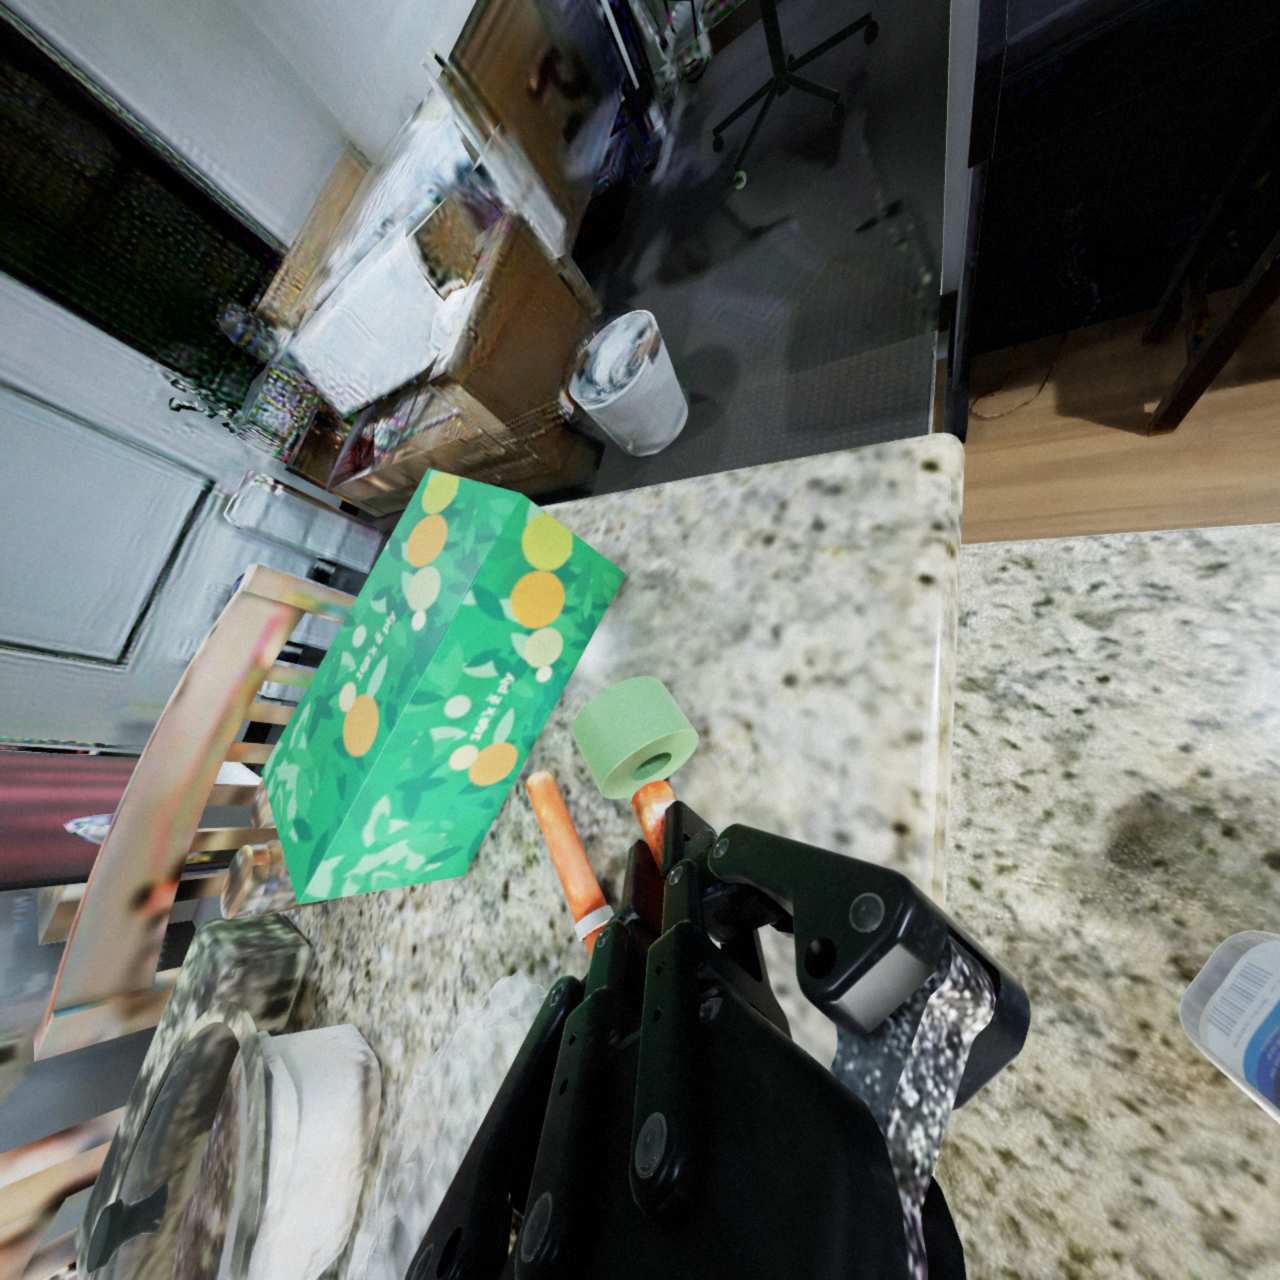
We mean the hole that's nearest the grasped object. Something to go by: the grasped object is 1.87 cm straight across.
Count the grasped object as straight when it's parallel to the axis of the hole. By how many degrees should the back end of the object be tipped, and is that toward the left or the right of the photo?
3°, toward the right.
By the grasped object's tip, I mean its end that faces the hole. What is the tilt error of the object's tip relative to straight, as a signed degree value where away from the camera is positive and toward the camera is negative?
+14°
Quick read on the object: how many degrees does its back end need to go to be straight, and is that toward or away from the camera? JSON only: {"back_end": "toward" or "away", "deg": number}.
{"back_end": "away", "deg": 14}
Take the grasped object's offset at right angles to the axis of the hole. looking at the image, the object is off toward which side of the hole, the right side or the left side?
the left side
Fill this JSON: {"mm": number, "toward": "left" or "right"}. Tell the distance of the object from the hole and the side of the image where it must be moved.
{"mm": 6, "toward": "right"}
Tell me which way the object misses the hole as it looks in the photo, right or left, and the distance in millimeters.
Left, 6 millimeters
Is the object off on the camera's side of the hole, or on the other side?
the camera's side
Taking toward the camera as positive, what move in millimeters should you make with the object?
-3 mm
